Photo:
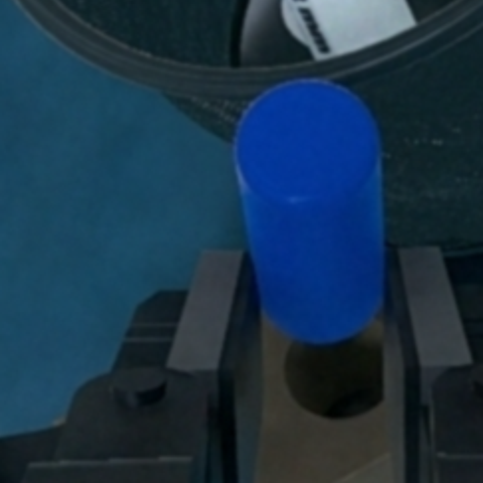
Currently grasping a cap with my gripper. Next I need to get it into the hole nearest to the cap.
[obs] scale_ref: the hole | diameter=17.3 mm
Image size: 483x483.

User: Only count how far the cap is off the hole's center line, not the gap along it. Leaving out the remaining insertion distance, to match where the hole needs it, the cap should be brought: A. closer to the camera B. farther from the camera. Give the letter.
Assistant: B
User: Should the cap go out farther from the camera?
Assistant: Yes
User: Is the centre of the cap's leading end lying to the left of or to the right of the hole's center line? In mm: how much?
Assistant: Right, 1 mm
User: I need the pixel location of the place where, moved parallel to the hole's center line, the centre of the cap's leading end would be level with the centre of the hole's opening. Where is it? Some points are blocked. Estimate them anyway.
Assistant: (355, 376)
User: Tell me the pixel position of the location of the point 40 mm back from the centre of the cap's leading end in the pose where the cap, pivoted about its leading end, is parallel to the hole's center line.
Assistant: (248, 83)
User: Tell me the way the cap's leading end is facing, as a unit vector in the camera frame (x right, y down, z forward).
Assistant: [0.04, 0.42, 0.91]
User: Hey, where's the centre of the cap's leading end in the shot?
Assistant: (320, 281)
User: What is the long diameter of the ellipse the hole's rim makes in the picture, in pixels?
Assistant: 119 px
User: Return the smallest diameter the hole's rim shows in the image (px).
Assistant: 105 px
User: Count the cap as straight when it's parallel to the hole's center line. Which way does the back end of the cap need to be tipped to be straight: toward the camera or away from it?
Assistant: The back end needs to be tipped away from the camera.
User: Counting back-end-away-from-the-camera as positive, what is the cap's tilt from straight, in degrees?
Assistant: -14 degrees
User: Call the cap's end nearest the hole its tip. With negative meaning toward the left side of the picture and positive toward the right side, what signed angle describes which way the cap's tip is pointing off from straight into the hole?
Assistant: -5°
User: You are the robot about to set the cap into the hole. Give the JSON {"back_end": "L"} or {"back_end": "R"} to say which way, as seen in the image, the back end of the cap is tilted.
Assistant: {"back_end": "R"}
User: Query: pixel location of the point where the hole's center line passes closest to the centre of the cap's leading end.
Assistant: (305, 268)
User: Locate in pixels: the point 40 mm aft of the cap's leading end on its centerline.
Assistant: (307, 147)
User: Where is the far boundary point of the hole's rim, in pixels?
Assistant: (324, 315)
